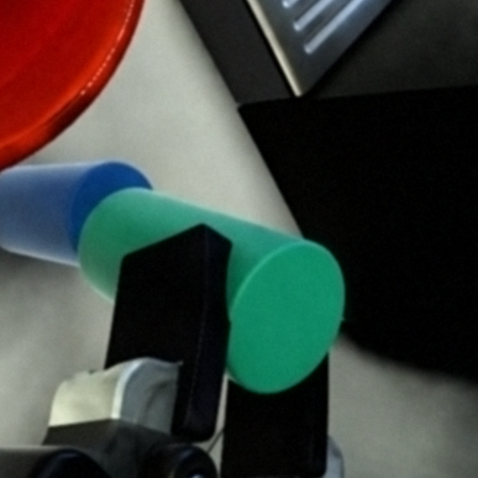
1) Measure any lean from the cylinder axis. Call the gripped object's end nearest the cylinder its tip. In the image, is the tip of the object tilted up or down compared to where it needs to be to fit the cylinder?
up

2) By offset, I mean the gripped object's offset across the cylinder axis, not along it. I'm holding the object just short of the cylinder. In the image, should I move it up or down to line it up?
up

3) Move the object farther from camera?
Yes

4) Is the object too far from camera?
No

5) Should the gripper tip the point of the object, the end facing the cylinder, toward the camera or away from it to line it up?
Toward the camera

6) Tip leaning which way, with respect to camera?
Away from the camera.
